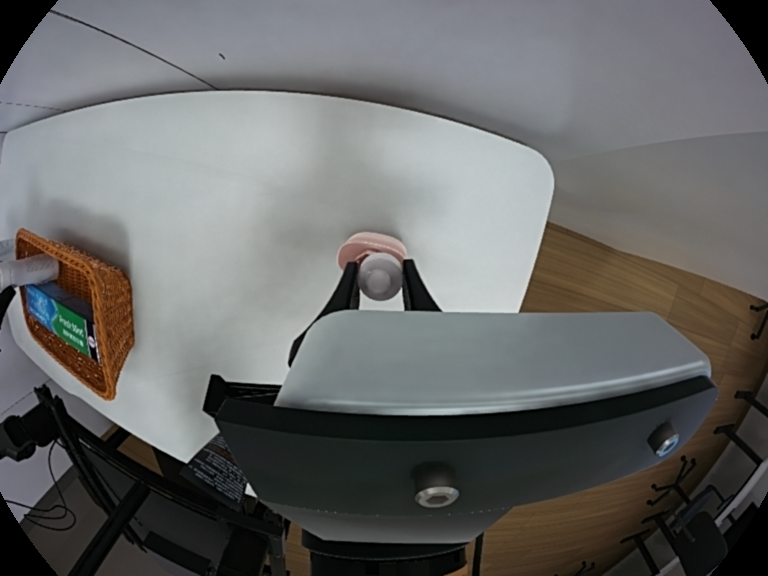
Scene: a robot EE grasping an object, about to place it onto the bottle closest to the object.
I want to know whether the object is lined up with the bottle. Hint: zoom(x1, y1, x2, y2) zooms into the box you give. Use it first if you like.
zoom(340, 230, 440, 330)
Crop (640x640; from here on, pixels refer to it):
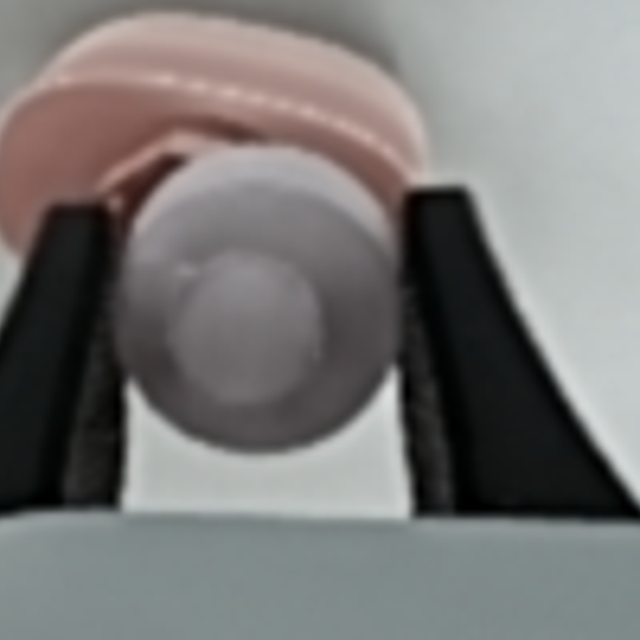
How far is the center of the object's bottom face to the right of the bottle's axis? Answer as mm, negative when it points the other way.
7.6
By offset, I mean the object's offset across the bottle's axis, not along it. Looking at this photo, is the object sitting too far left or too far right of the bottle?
It's sitting too far right.
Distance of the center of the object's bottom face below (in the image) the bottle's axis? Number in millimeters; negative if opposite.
1.1
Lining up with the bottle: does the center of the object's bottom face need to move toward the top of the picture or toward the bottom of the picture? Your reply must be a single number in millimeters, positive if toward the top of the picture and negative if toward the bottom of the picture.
1.1
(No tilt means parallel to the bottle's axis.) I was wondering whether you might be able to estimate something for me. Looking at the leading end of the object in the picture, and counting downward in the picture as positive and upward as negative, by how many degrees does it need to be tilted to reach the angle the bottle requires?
+6°
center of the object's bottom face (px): x=262, y=272
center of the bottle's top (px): x=183, y=255
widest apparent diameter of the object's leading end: 272 px
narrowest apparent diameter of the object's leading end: 257 px
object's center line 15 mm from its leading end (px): x=256, y=327
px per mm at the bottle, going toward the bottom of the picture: 10.3
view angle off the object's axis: 18 degrees
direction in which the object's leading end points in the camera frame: [0.03, -0.36, 0.93]
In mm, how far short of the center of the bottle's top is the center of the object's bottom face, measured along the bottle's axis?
Can't tell exactly when looking along the axis: roughly 0 to 17 mm. A look from the side would settle it.
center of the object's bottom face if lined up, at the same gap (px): x=181, y=261
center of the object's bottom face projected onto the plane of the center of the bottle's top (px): x=264, y=266
